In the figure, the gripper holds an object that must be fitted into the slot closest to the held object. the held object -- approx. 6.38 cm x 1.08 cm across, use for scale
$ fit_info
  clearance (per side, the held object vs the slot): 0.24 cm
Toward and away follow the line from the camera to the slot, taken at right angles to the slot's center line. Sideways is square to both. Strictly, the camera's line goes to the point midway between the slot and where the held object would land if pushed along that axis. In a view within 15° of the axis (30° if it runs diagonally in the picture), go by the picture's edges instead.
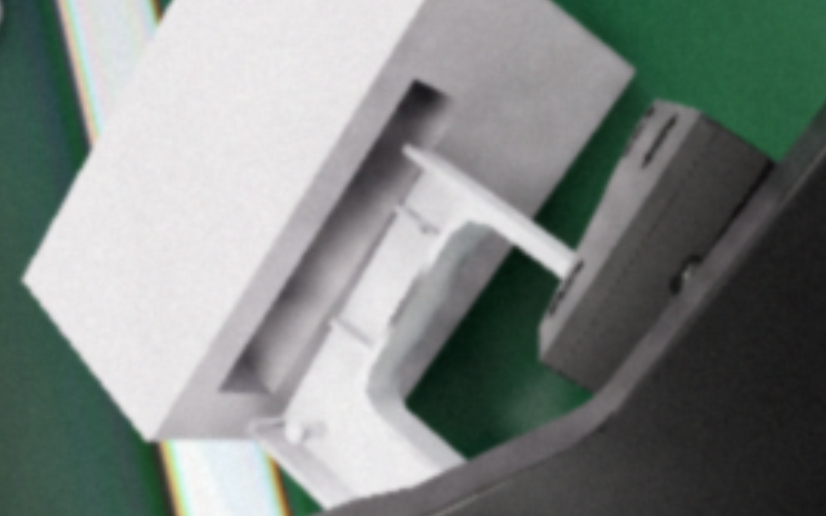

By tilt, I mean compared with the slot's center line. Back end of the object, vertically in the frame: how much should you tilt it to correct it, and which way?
5°, down
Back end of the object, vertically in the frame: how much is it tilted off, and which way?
5°, up
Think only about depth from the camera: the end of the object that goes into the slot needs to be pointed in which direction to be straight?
Away from the camera
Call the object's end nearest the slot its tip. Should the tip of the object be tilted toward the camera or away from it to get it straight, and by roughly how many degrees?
Away from the camera, 4°
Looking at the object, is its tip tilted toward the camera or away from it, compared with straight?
toward
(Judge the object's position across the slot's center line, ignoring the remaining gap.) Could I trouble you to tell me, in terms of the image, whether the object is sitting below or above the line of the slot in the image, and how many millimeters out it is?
Below, 5.9 mm
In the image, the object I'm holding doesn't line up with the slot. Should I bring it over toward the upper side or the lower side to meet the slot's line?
upper
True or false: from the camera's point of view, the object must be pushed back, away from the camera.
False
